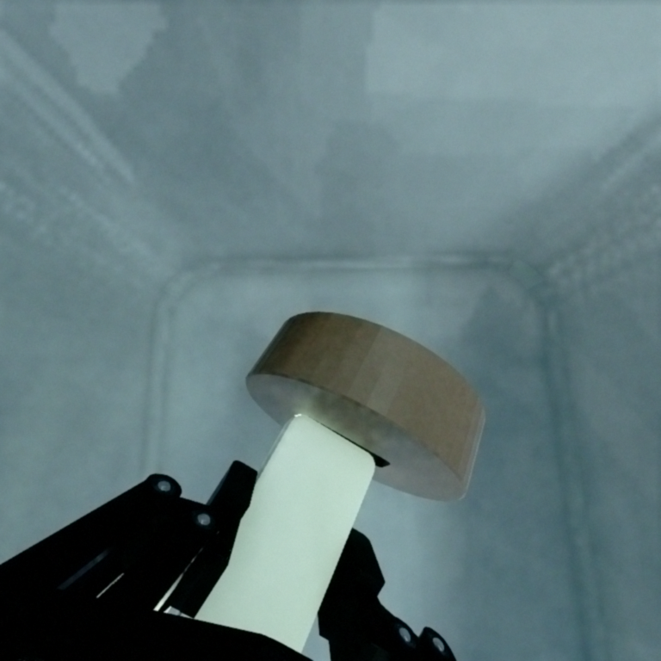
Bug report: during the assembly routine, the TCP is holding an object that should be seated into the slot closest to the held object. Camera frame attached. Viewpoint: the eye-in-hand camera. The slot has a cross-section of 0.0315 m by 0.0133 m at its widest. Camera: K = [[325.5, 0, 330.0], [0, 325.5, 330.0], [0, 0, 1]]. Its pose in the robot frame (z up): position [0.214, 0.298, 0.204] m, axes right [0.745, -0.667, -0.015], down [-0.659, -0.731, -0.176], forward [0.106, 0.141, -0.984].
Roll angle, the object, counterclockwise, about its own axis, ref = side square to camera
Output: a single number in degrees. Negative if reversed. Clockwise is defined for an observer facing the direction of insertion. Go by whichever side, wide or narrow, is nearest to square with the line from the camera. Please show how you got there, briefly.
Across its leading end, its midline runs from (296, 412) to (371, 458)
Square to the camera, that would run from (295, 414) to (374, 457)
So it's rolled about 12° clockwise
Answer: -12

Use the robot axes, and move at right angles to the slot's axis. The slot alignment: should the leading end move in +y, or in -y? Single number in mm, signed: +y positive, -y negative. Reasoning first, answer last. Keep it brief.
Move right ≈ 3.7 mm, along [0.36, -0.93, 0.07]
Move away from the camera ≈ 5.0 mm, along [-0.30, -0.19, -0.93]
y: 3.7 × -0.93 + 5.0 × -0.19 = -4.4 mm
Answer: -4.4

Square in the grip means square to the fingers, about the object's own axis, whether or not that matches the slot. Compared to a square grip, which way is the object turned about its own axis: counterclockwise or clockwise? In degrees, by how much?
counterclockwise, 3°

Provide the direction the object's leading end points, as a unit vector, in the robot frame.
[0.89, 0.32, -0.33]

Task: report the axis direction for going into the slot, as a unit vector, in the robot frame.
[0.88, 0.31, -0.35]

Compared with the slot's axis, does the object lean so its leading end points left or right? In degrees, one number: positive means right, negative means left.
0

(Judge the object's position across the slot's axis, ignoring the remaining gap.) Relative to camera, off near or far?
Near

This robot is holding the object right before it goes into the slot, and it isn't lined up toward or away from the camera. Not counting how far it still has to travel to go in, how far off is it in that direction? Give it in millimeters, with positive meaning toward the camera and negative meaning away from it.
+5.0 mm

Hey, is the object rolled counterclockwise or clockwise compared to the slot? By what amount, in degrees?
clockwise, 8°

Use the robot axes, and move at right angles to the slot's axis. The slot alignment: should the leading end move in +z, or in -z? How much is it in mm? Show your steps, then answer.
Move right ≈ 3.7 mm, along [0.36, -0.93, 0.07]
Move away from the camera ≈ 5.0 mm, along [-0.30, -0.19, -0.93]
z: 3.7 × 0.07 + 5.0 × -0.93 = -4.4 mm
Answer: -z, 4.4 mm

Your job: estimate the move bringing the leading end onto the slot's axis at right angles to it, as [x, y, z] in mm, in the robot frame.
[-0.2, -4.4, -4.4]

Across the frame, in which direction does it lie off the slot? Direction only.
left

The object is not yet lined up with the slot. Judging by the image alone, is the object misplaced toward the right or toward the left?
Toward the left

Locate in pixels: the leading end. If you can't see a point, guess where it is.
(334, 435)

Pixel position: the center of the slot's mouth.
(343, 442)

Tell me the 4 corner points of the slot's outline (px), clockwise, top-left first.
(303, 413), (392, 463), (380, 468), (301, 422)

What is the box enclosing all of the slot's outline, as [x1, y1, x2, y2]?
[301, 413, 392, 468]

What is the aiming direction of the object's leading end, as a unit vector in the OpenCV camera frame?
[0.45, -0.76, 0.47]

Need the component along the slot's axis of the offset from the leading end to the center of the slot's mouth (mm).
0.8 mm

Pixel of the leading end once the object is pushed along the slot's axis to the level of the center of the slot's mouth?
(335, 433)
